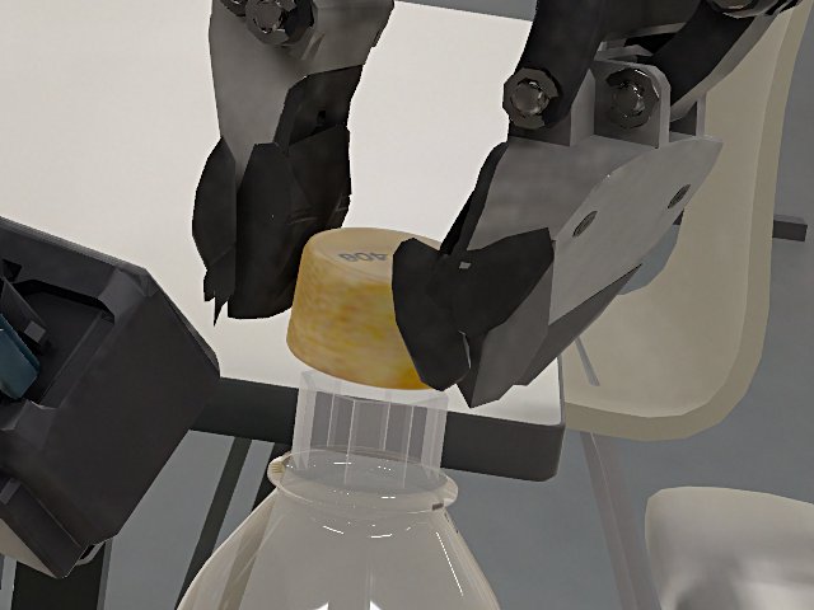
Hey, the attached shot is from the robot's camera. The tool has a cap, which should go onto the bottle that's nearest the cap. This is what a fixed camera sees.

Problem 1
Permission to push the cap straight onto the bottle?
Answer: No. Swing the cap's top 2.4° to the left and 5.1° further from the camera, pivoting on its leading end. Shift the cap 5 mm nearer to the camera. Then push it straight on.
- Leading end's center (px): x=376, y=356
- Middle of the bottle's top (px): x=374, y=384
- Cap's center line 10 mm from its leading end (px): x=387, y=297
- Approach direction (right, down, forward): [-0.13, 0.96, 0.23]
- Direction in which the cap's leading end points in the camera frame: [-0.17, 0.93, 0.32]
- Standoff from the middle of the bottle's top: 3 mm
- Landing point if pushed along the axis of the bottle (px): x=374, y=376
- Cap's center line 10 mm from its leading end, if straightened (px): x=384, y=295
